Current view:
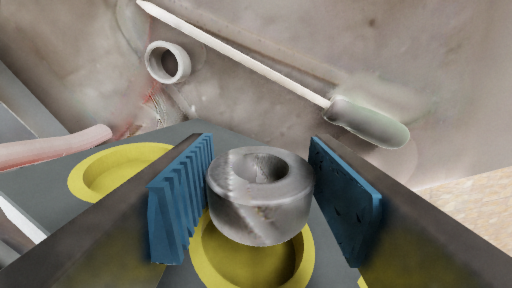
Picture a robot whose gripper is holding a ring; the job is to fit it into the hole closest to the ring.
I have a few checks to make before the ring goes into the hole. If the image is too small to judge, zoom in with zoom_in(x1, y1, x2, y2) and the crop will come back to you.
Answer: zoom_in(140, 88, 340, 288)
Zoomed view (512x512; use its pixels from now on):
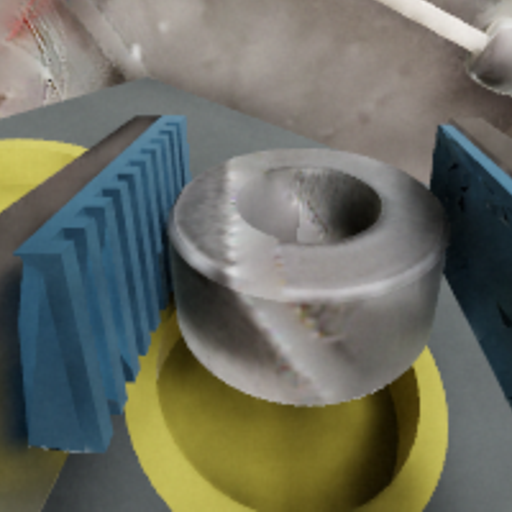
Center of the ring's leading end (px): [305, 289]
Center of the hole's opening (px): [292, 355]
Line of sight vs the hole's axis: 38°
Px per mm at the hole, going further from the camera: 5.2
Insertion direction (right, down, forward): [-0.22, 0.87, 0.44]
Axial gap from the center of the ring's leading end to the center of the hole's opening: 8.2 mm
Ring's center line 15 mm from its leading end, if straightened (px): [326, 221]
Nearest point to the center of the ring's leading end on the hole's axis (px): [303, 321]
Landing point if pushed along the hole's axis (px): [294, 321]
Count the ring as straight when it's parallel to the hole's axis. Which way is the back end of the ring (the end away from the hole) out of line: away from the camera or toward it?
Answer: Away from the camera
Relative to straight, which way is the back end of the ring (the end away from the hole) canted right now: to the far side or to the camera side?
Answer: Far side
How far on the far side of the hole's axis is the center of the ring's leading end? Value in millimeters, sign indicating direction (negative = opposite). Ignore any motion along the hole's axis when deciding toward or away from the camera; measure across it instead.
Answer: 6.7
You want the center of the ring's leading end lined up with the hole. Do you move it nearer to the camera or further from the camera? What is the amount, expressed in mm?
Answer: Nearer, 6.7 mm
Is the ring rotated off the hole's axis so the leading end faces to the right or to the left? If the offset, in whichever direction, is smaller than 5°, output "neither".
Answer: Right
